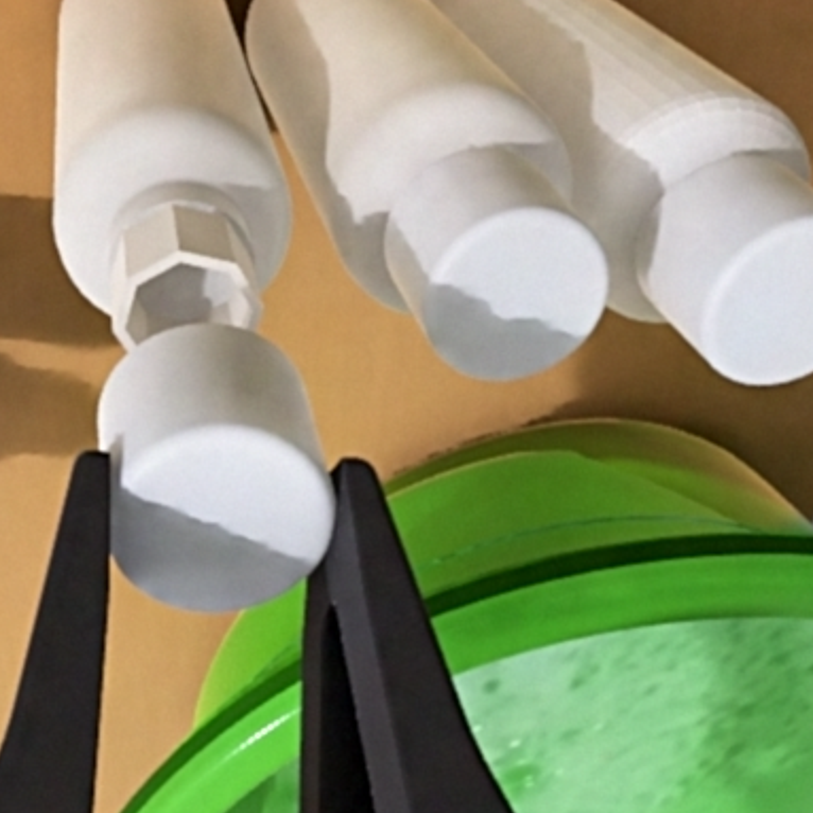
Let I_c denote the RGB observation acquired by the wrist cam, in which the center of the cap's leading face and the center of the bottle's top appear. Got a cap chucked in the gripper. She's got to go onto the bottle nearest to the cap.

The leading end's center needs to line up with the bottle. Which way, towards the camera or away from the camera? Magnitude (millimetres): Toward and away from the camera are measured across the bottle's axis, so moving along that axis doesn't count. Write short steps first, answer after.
Leading end at (203, 414), bottle at (189, 320)
Gap along the axis ≈ 19.8 mm
Pushed straight on, it lands at (190, 331)
Its miss has a component of 11.0 px away from the camera
Scale that way ≈ 6.56 px/mm
Offset = 11.0 / 6.56 = 1.7 mm
=> towards, 1.7 mm
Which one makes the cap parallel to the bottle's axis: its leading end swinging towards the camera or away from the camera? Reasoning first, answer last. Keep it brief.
Leading end at (203, 414)
20 mm back along its center line: (220, 513)
If it were straight, that would be at (219, 519)
The difference has a component of 5.2 px towards the camera
At about 7.22 px/mm, that's 5.2 / 7.22 = 0.7 mm
Its back end leans asin(0.7 / 20) = 2° that way, so its leading end points away from the camera
=> towards
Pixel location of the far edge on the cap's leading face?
(216, 497)
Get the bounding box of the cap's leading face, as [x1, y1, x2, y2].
[98, 321, 307, 498]
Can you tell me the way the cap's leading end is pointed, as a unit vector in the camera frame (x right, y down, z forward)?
[-0.12, -0.58, 0.81]
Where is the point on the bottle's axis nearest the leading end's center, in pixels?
(202, 402)
